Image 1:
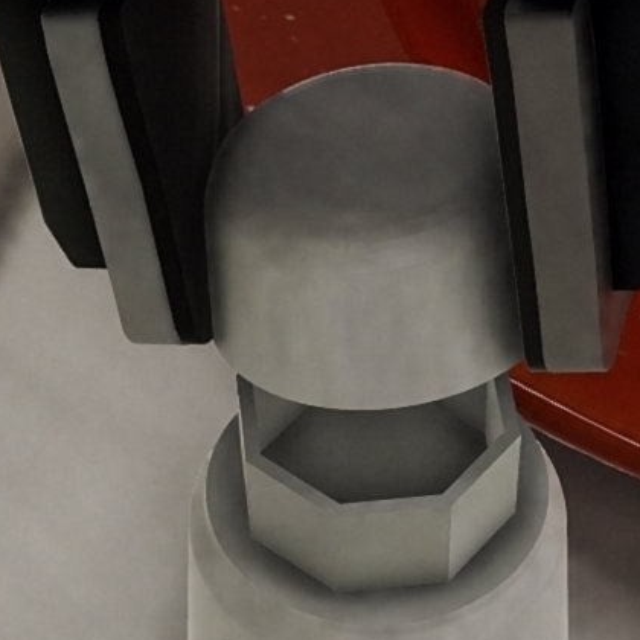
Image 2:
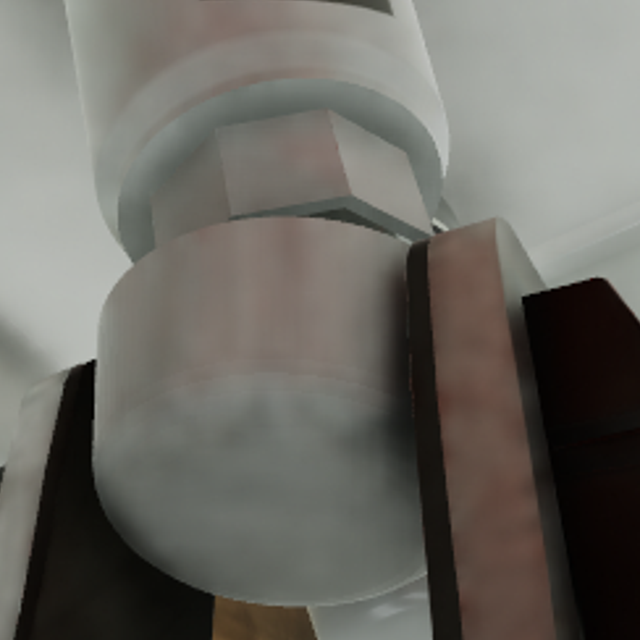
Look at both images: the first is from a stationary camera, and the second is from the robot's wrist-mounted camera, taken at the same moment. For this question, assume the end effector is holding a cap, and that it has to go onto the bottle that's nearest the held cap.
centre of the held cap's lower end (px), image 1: (387, 290)
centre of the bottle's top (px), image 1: (375, 404)
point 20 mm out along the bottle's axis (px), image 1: (375, 251)
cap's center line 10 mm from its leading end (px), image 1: (374, 198)
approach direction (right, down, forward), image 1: [0.09, 0.61, 0.79]
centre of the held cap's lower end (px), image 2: (291, 358)
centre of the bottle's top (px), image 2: (301, 299)
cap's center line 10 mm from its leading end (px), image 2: (286, 459)
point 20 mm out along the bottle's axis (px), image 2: (344, 489)
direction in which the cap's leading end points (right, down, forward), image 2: [0.08, -0.71, 0.70]
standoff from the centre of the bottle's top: 9.8 mm
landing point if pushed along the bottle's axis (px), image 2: (272, 270)
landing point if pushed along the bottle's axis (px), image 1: (387, 362)

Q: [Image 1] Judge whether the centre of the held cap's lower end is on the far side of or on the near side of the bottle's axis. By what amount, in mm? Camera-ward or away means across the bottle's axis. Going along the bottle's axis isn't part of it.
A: 5.0 mm to the far side

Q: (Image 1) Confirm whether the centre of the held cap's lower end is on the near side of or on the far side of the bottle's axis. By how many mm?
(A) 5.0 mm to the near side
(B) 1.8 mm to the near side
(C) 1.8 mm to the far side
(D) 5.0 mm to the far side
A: D

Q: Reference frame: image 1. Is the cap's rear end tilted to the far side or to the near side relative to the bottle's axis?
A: far side

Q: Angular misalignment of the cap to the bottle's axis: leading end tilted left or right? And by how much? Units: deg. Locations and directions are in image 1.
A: 7 degrees right

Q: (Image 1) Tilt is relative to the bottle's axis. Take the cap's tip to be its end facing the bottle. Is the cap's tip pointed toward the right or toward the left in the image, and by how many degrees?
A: Toward the right, 7°

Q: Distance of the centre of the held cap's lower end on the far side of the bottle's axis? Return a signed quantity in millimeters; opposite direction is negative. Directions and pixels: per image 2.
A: -4.7

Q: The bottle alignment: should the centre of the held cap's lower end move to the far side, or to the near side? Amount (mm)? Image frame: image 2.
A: 4.7 mm to the far side

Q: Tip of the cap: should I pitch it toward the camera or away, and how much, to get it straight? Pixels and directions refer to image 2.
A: Toward, 4°

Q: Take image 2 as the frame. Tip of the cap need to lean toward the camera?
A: Yes
